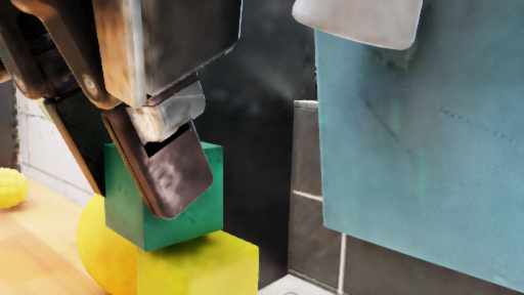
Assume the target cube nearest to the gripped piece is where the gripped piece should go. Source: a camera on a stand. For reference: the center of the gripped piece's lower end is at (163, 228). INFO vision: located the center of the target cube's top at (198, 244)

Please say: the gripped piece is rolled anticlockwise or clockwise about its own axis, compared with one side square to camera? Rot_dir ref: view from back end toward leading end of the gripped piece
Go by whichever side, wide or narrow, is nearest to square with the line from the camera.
anticlockwise
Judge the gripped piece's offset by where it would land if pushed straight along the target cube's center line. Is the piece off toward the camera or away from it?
away
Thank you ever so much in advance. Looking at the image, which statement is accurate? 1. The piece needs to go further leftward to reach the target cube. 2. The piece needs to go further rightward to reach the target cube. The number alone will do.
2
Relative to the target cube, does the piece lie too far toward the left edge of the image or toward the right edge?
It lies too far toward the left edge.
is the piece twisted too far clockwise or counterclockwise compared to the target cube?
clockwise
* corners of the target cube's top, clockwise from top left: (135, 243), (205, 222), (260, 245), (188, 274)
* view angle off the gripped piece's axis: 70°
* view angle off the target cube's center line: 67°
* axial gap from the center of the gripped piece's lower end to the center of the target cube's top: 0.26 cm
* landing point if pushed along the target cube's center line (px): (163, 235)
